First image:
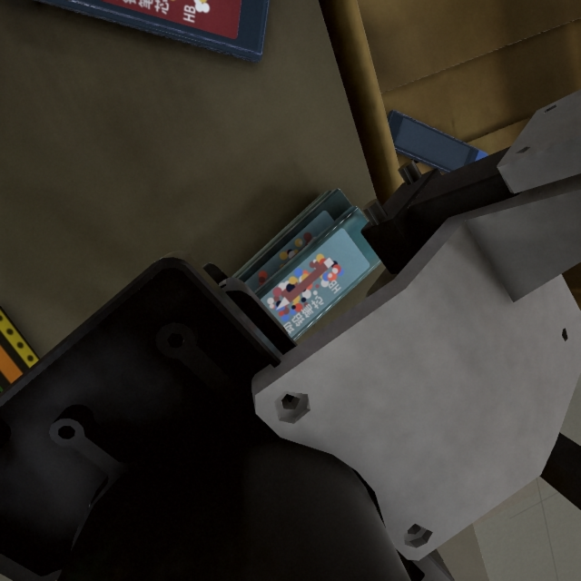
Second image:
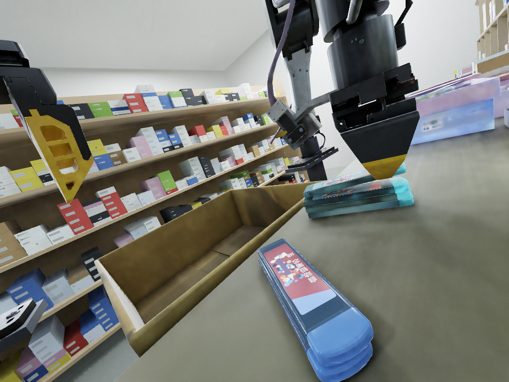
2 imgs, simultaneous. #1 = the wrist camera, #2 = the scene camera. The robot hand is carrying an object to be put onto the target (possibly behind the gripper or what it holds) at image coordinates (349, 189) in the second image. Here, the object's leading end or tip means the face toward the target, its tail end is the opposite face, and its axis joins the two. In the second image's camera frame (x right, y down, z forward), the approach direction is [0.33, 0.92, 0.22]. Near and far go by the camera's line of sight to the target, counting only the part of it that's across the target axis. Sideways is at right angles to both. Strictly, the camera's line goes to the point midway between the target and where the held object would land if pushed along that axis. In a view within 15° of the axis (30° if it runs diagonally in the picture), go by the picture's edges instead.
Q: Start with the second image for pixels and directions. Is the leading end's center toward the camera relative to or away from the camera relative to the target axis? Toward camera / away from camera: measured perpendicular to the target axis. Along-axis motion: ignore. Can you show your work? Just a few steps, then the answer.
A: The second image: leading end at [350, 183], target at [349, 189]
The first image: leading end at [283, 305], target at [274, 288]
Let g be the gap along the axis, d the offset away from the second image's camera, and s the offset to the right in the second image
s ≈ 2.4 mm
In the second image it looks 8.1 mm out along the axis: 0.94 g + 0.34 d = 8.1
In the first image it looks 9.6 mm out along the axis: 0.26 g + 0.95 d + 0.17 s = 9.6
Solving: g = 5.7 mm, d = 8.1 mm
So: Away
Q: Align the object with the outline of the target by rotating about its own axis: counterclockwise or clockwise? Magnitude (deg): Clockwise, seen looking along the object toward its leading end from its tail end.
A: Counterclockwise, 2°
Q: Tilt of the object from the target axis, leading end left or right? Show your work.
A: Leading end at [350, 183]
10 mm back along its center line: [347, 175]
If it were straight, that would be at [348, 175]
The difference has a component of 0.7 px left
At about 0.9 px/mm, that's 0.7 / 0.9 = 0.8 mm
Its tail end leans asin(0.8 / 10) = 5° that way, so its leading end points right
So: Right
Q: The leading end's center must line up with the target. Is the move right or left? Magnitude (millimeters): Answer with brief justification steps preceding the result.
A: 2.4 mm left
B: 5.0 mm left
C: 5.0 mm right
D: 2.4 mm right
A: Leading end at [350, 183], target at [349, 189]
Gap along the axis ≈ 5.7 mm
Pushed straight on, it lands at [351, 187]
Its miss has a component of 2.2 px right
Scale that way ≈ 0.9 px/mm
Offset = 2.2 / 0.9 = 2.4 mm
So: A
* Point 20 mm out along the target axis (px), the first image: [280, 297]
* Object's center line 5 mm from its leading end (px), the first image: [286, 307]
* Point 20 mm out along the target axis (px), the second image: [346, 174]
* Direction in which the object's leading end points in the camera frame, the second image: [0.40, 0.90, 0.19]
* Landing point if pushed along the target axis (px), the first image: [281, 302]
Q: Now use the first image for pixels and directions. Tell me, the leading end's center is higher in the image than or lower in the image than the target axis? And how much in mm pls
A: Lower, 7.6 mm
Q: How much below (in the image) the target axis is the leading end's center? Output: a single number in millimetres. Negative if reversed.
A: 7.6
